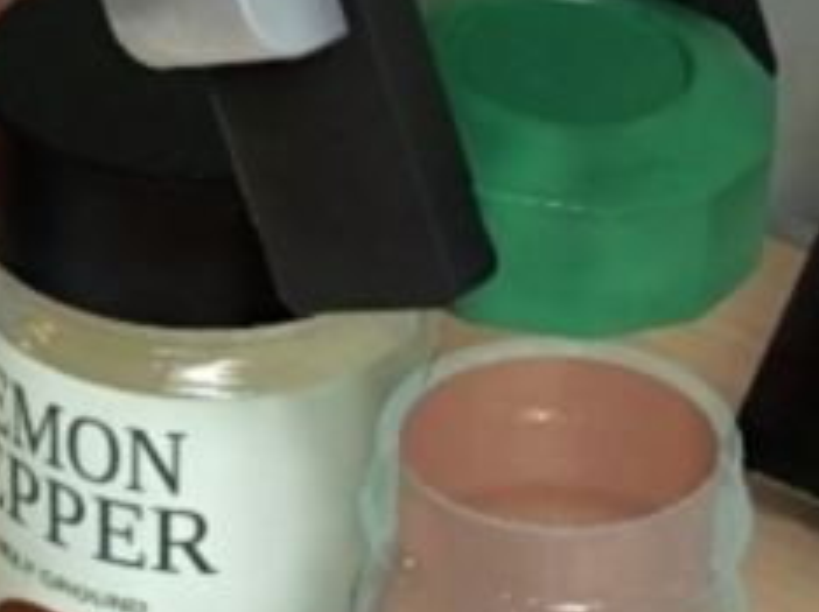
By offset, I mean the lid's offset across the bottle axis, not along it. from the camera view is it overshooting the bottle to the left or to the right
to the left
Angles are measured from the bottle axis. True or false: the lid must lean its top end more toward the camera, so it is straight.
False
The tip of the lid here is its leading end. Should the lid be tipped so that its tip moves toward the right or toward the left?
Its tip should move toward the right.
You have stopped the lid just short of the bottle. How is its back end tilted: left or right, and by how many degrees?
Right, 4.9°
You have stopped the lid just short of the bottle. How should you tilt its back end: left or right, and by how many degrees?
Left, 4.9°
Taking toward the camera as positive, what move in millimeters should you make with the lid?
-1 mm
